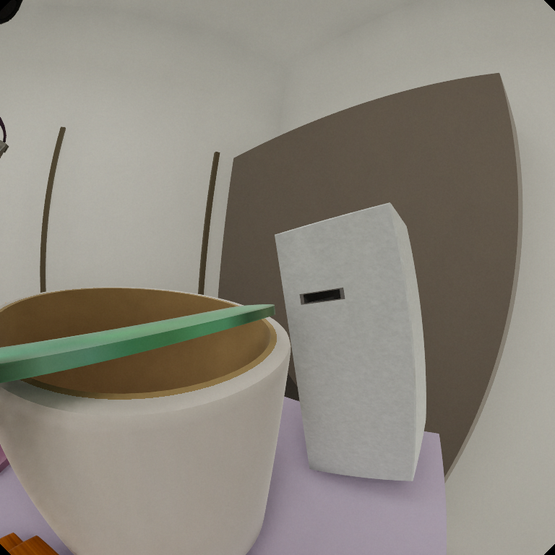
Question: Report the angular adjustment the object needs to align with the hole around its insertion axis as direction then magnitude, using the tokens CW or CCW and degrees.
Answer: CCW 4

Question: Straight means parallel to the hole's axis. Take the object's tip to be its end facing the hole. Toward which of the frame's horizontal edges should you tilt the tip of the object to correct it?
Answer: Toward the bottom edge
